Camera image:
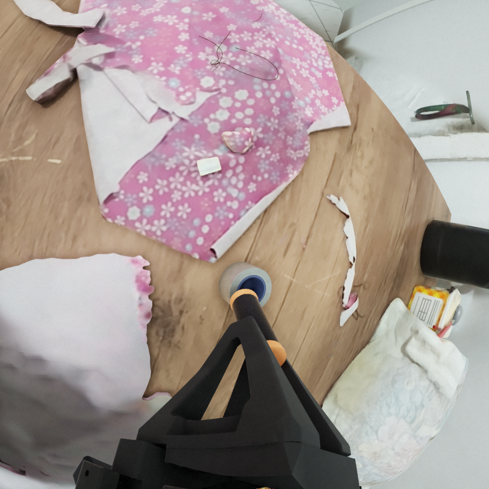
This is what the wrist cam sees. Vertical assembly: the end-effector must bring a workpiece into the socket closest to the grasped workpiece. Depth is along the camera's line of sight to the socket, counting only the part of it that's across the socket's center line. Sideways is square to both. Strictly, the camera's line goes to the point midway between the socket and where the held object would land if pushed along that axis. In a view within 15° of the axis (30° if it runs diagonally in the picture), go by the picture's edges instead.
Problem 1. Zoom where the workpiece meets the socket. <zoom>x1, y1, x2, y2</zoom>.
<zoom>170, 240, 270, 340</zoom>
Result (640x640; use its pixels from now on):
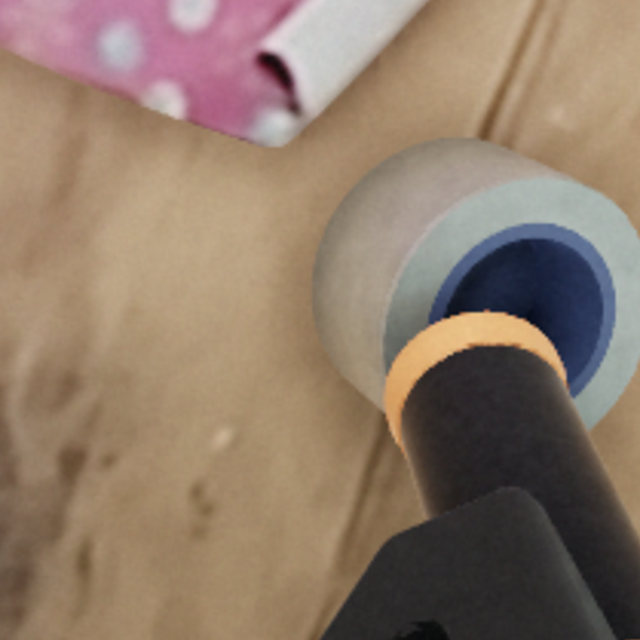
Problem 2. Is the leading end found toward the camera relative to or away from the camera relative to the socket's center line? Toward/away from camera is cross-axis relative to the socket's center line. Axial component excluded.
toward
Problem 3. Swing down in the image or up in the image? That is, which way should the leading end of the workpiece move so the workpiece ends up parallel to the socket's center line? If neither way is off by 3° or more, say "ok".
down
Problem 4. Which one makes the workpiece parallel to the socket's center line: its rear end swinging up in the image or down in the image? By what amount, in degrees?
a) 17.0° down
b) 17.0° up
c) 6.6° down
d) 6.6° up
b
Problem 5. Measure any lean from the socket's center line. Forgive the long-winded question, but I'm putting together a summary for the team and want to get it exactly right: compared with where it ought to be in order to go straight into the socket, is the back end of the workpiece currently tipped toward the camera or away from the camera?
Toward
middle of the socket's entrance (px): (523, 327)
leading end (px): (472, 388)
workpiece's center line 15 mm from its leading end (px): (505, 469)
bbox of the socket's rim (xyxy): [440, 237, 602, 413]
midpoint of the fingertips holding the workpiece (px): (527, 583)
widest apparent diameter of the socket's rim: 185 px
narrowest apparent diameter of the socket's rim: 151 px
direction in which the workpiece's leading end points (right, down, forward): [-0.21, -0.32, 0.92]
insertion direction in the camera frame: [-0.46, -0.15, 0.88]
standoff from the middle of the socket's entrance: 6.8 mm
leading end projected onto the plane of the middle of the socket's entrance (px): (444, 366)
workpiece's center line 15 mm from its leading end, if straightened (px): (543, 440)
